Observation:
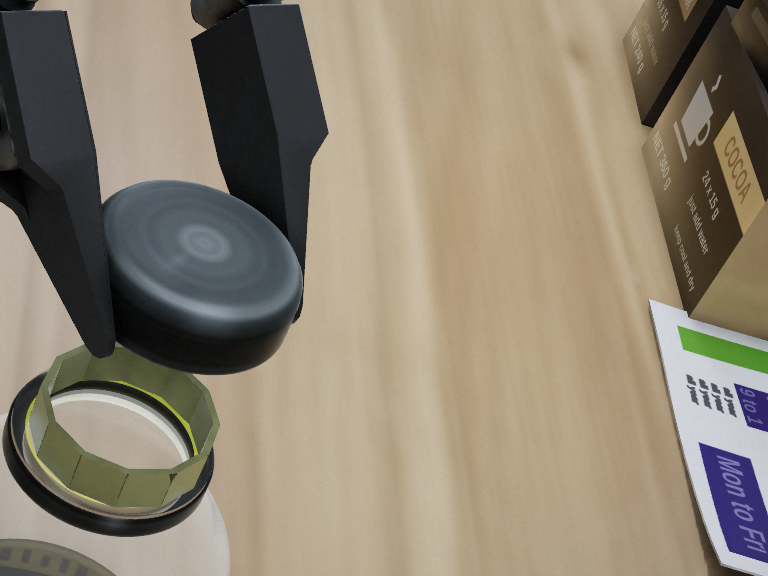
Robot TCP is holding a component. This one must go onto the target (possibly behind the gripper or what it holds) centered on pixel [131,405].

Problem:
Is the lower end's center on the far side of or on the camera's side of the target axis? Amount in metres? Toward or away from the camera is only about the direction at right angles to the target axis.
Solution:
Far side, 0.004 m

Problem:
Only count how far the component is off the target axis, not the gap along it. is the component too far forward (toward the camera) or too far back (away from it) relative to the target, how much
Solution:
too far back, 4 mm

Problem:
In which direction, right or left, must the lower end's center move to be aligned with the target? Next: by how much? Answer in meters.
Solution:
Left, 0.001 m

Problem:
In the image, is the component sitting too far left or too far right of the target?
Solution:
Right

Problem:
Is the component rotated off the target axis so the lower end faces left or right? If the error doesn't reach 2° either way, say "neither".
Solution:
neither

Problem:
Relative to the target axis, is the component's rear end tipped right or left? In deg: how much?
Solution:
Right, 1°
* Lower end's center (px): (182, 296)
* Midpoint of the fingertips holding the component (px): (201, 340)
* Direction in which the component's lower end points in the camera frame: [-0.38, 0.72, 0.59]

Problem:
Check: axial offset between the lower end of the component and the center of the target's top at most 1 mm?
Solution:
No
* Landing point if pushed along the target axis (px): (142, 393)
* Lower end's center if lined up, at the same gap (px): (170, 308)
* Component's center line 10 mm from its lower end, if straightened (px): (198, 256)
